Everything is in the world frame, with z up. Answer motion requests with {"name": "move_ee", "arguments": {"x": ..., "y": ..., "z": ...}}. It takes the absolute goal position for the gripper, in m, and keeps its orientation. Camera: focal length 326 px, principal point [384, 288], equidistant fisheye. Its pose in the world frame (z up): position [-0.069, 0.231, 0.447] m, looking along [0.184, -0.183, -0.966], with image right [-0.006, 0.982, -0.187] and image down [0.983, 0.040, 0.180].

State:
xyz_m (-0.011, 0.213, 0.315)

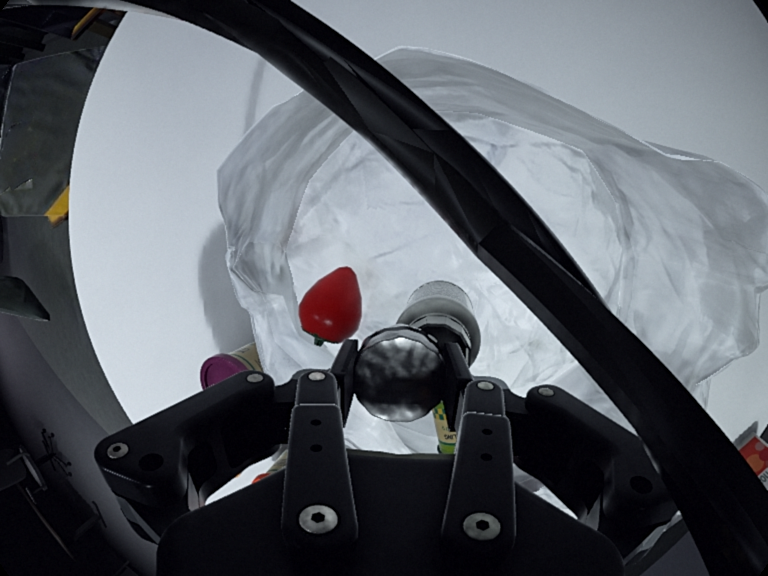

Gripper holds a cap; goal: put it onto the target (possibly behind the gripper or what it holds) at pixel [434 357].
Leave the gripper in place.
{"name": "move_ee", "arguments": {"x": -0.011, "y": 0.213, "z": 0.315}}
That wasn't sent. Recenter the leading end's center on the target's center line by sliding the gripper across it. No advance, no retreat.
{"name": "move_ee", "arguments": {"x": -0.013, "y": 0.228, "z": 0.315}}
